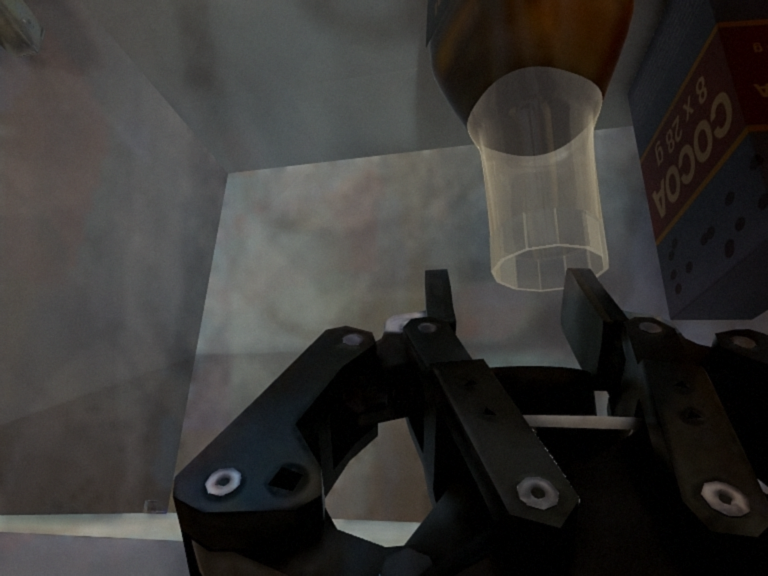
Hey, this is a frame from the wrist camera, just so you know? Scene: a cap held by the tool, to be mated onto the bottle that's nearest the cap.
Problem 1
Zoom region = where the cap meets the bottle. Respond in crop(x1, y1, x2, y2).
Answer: crop(290, 130, 660, 500)
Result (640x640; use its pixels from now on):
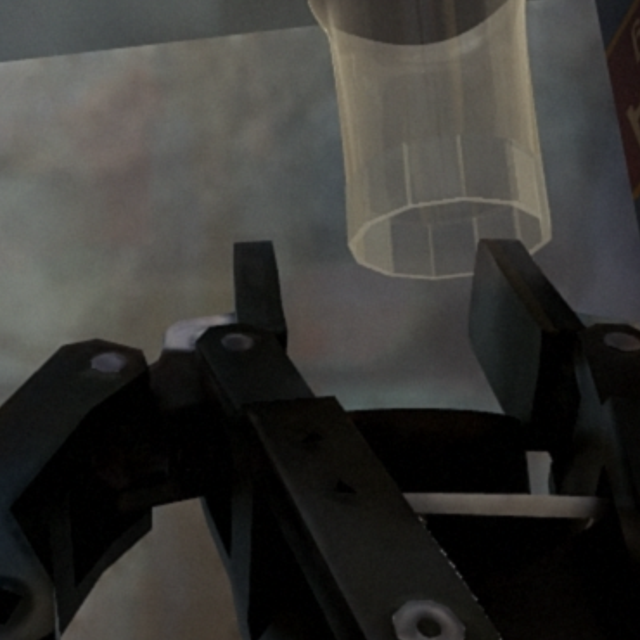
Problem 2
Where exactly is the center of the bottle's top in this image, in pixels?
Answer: (447, 242)
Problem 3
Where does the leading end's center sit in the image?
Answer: (392, 426)
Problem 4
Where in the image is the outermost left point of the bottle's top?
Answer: (348, 250)
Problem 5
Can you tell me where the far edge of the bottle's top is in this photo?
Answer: (447, 278)
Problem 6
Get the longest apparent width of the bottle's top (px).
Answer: 205
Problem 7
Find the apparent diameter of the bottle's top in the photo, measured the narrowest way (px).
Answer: 78
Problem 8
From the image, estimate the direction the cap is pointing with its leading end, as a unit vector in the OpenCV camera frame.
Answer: [0.01, -0.96, 0.30]
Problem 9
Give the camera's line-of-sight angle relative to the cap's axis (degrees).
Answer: 82.6
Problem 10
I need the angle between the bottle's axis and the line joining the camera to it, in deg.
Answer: 66.3
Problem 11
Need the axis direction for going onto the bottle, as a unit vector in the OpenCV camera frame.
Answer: [0.03, -0.92, 0.38]
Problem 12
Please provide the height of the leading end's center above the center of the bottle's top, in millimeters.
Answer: 34.0
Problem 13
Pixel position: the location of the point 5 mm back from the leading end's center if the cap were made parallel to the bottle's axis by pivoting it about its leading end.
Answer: (394, 456)
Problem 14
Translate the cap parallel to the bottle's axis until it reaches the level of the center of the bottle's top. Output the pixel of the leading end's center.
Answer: (379, 241)
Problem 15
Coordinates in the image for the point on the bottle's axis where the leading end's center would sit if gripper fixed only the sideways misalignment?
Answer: (465, 428)
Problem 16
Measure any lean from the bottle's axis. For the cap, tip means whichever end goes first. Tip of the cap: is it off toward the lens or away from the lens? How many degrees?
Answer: Toward the lens, 5.2°
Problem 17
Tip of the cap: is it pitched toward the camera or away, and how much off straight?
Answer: Toward, 5.2°
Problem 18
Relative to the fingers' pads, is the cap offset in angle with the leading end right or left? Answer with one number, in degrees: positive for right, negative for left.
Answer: -0.3
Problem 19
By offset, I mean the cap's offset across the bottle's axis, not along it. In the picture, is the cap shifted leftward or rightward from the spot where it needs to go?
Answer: It's shifted leftward.
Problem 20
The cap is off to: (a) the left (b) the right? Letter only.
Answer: a
